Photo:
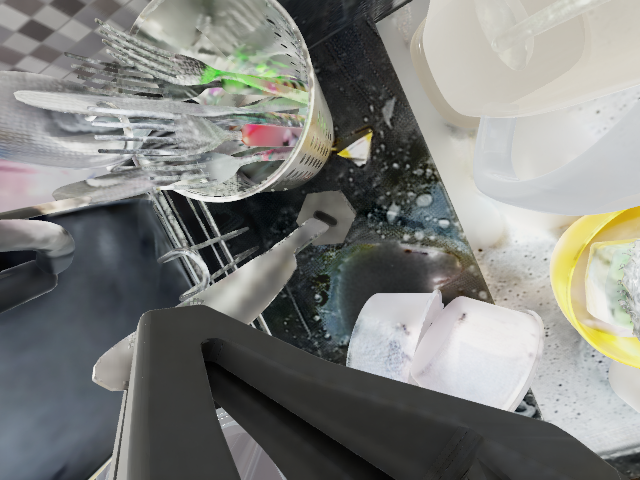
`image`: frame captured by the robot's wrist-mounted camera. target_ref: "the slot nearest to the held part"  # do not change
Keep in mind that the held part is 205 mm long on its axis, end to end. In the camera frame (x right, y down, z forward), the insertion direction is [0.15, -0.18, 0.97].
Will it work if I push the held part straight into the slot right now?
Yes. It's lined up and straight, so push it straight in.
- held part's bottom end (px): (320, 222)
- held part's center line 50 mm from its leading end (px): (309, 232)
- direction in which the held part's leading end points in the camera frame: [0.16, -0.20, 0.97]

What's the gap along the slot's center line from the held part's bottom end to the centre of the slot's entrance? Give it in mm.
Hard to tell when looking along the axis: about 0 to 25 mm. A side view would settle it.
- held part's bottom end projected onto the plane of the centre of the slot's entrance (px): (323, 219)
